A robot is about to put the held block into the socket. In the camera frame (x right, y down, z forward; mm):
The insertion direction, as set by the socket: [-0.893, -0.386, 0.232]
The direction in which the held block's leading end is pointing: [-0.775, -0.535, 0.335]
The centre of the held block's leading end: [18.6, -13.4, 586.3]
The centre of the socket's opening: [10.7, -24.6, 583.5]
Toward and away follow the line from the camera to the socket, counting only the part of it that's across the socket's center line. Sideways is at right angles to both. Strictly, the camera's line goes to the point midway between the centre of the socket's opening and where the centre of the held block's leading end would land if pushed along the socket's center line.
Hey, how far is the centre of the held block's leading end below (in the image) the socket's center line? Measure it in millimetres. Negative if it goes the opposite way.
+7

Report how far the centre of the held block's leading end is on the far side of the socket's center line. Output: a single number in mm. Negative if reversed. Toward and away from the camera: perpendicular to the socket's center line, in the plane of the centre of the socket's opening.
+5

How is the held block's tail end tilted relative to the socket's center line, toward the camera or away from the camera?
Toward

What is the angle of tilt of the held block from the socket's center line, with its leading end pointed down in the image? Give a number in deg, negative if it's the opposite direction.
-10
